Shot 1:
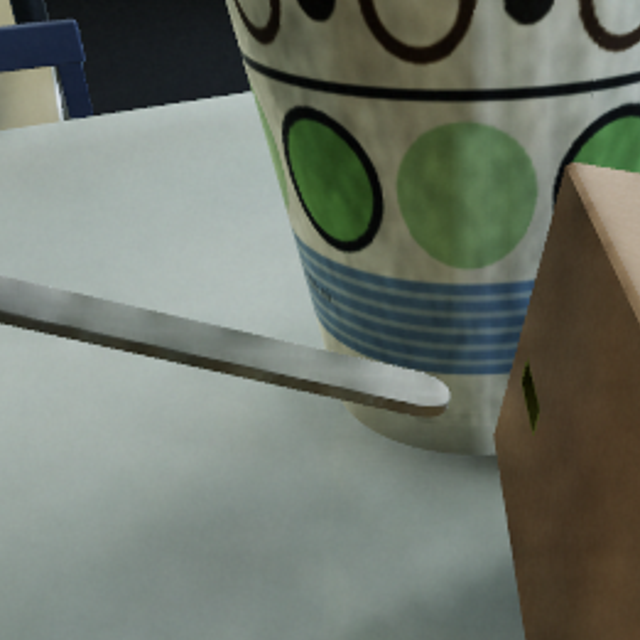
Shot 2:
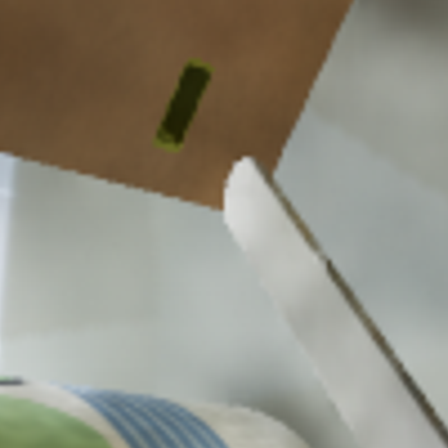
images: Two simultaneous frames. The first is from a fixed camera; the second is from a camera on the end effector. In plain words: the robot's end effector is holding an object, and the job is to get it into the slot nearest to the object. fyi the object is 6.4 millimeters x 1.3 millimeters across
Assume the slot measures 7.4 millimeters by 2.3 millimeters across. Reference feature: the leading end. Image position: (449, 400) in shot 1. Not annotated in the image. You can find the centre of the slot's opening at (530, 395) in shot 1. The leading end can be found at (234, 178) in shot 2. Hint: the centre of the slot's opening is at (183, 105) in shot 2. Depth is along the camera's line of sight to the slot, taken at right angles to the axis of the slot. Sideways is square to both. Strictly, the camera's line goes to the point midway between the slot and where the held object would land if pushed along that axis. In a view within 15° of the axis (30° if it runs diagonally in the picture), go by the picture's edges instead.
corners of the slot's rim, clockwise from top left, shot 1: (527, 360), (539, 409), (532, 432), (521, 382)
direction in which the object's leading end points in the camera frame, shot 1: [0.96, 0.23, 0.13]
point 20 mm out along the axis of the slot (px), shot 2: (279, 208)
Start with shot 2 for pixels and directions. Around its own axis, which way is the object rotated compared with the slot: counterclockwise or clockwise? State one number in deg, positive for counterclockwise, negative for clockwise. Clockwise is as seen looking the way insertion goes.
5
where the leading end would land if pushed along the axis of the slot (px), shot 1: (516, 409)
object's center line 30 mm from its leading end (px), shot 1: (117, 325)
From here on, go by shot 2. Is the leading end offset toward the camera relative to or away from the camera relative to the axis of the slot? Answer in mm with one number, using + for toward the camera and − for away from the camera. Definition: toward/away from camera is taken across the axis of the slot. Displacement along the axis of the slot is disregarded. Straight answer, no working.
-4.8
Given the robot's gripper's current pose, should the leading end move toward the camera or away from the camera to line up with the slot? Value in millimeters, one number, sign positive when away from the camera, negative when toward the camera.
-4.8
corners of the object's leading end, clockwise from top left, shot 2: (238, 149), (252, 152), (231, 206), (217, 204)
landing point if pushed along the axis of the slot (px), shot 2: (207, 148)
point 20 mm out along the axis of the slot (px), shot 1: (300, 366)
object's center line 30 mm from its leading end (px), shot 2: (367, 384)
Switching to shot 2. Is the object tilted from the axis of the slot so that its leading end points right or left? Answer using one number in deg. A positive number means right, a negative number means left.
5
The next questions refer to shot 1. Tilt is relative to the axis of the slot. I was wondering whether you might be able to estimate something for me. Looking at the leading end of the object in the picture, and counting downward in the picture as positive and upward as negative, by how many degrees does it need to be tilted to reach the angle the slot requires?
-6°
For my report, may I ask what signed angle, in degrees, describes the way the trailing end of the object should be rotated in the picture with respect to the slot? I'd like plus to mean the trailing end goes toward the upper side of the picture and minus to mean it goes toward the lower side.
-6°
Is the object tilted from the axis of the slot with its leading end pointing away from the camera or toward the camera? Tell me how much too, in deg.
toward, 1°
